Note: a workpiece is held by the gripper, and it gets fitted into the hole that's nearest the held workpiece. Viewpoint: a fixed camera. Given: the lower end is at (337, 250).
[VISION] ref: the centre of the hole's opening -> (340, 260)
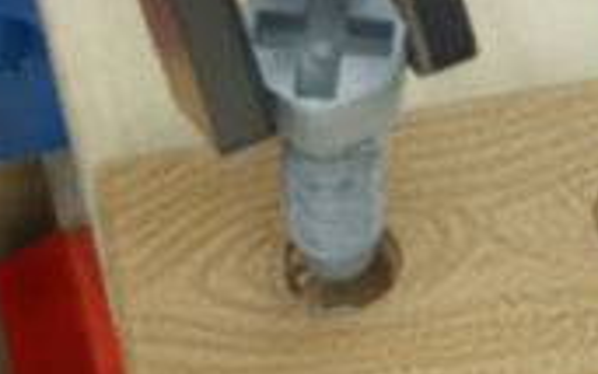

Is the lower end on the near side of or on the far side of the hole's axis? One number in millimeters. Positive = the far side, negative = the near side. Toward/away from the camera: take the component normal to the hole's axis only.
0.1
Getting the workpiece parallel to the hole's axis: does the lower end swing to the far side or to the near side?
Near side
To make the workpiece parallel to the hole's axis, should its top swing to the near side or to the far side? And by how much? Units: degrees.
Far side, 7°
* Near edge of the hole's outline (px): (344, 309)
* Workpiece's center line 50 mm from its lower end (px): (323, 43)
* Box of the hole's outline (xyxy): [282, 213, 397, 308]
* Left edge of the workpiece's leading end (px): (301, 253)
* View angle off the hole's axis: 33°
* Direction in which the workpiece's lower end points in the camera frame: [0.12, 0.41, 0.90]
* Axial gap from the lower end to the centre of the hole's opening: 2.2 mm
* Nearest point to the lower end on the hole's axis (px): (339, 250)
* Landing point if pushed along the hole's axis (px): (338, 260)
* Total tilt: 7°
